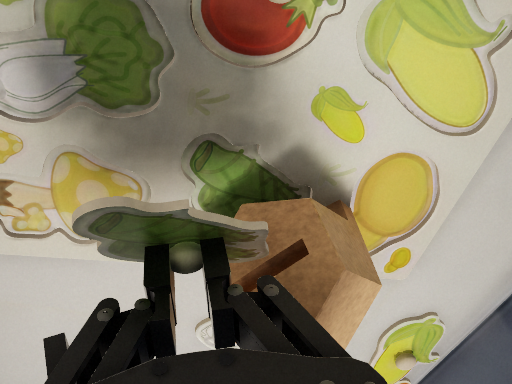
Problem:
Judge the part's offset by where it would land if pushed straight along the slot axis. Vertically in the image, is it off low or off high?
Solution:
High

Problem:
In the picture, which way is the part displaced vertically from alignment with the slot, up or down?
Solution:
Up

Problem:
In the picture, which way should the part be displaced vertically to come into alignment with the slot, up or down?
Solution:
Down

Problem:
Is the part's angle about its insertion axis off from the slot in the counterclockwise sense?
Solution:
No.

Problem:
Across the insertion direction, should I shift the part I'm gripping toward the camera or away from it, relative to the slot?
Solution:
I should shift it away from the camera.

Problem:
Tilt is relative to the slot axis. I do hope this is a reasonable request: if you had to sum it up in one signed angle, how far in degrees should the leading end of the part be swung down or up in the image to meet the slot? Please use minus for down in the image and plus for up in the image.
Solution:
-4°

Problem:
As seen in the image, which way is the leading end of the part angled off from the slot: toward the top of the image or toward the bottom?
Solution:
top

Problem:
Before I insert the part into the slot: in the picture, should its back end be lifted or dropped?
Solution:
Lifted
